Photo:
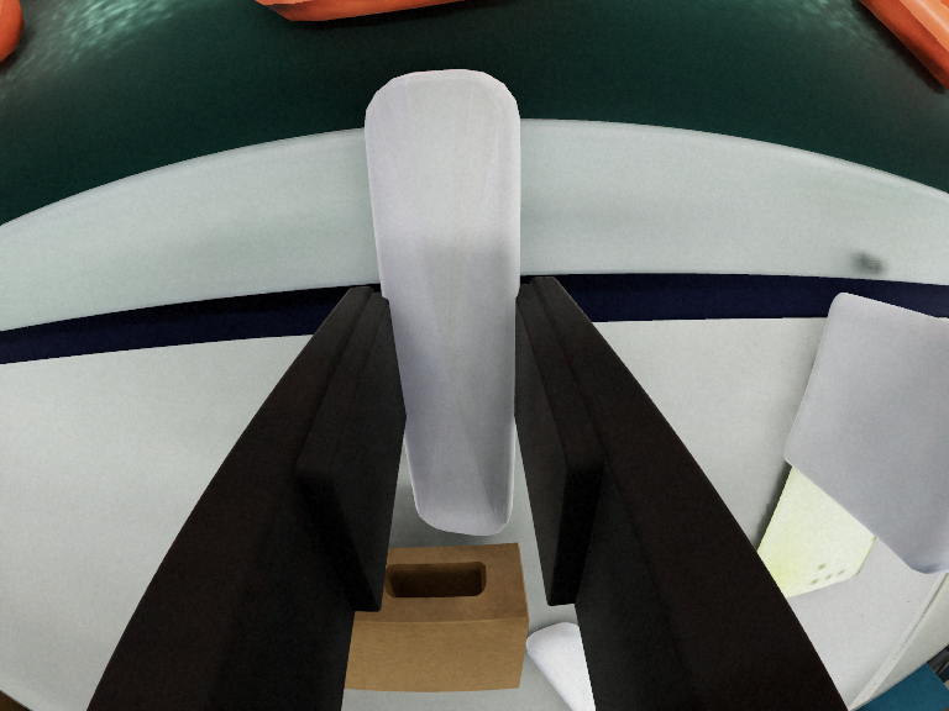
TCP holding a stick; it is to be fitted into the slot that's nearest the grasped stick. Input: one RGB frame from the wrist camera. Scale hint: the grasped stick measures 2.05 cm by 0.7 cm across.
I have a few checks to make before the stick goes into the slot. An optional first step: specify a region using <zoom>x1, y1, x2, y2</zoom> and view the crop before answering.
<zoom>270, 180, 710, 620</zoom>
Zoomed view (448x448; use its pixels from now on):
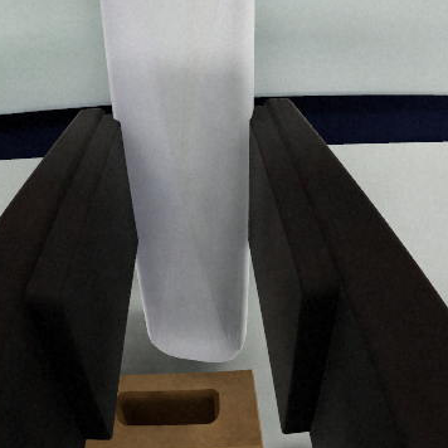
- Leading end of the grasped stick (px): (197, 352)
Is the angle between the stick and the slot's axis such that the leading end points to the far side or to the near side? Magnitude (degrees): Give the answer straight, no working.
1.2° to the far side
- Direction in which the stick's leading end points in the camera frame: [0.03, 0.85, 0.53]
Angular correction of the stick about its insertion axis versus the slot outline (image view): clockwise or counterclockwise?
counterclockwise
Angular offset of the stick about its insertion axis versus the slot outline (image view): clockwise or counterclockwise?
clockwise
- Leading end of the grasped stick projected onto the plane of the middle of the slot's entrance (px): (199, 369)
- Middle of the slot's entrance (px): (167, 407)
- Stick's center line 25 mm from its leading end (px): (191, 270)
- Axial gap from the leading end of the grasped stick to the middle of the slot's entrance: 6.6 mm
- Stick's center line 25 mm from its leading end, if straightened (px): (190, 268)
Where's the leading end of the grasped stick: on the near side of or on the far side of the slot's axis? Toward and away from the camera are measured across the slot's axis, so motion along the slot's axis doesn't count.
Far side
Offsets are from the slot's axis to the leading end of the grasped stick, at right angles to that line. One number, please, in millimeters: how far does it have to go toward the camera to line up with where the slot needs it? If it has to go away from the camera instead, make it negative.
+9.4 mm
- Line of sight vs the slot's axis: 31.6°
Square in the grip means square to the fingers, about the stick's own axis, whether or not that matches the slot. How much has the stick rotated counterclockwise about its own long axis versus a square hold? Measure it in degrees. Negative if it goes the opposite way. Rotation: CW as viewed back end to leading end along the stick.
-13.0
